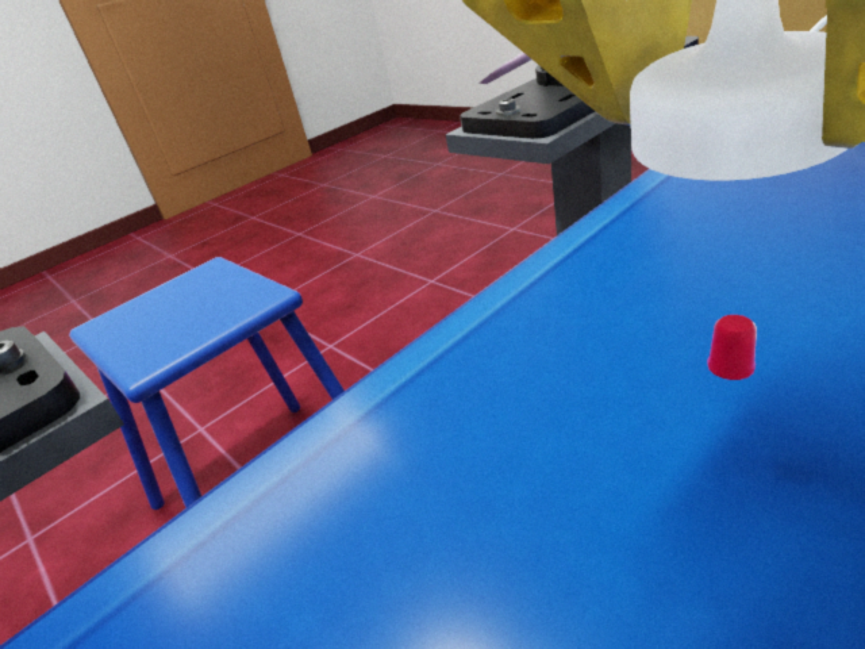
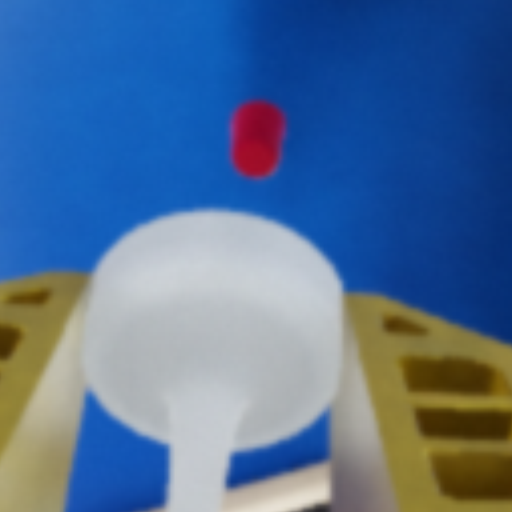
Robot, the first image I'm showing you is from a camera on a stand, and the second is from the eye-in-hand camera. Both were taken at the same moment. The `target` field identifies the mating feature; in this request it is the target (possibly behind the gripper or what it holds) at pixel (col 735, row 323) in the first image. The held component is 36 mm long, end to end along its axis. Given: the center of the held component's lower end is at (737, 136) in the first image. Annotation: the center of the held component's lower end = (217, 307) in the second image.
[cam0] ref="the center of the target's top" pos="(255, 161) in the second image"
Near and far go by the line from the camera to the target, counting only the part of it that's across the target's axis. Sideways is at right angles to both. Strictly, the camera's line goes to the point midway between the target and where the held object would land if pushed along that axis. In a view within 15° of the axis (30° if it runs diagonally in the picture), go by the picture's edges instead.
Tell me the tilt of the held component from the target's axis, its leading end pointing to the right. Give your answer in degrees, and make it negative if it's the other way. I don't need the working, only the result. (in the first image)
1.6

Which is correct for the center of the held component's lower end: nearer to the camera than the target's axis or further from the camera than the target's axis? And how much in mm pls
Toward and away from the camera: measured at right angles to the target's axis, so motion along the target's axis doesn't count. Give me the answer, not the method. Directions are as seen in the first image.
further, 1.6 mm

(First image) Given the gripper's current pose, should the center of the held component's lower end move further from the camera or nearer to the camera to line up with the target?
nearer

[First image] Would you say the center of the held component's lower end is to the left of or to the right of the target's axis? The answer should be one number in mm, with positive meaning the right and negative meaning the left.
-2.7

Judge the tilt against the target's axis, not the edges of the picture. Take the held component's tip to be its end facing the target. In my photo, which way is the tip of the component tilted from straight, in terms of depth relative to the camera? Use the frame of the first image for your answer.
Away from the camera

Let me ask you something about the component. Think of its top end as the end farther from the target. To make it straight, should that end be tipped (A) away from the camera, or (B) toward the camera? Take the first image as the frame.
A
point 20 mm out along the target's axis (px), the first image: (746, 226)
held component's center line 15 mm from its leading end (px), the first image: (743, 36)
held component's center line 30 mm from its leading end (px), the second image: (196, 485)
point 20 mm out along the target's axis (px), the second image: (248, 241)
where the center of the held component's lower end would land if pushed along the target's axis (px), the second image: (234, 157)
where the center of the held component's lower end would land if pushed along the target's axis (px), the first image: (720, 317)

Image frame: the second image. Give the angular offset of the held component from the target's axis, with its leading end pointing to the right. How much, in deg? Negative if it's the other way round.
0.0
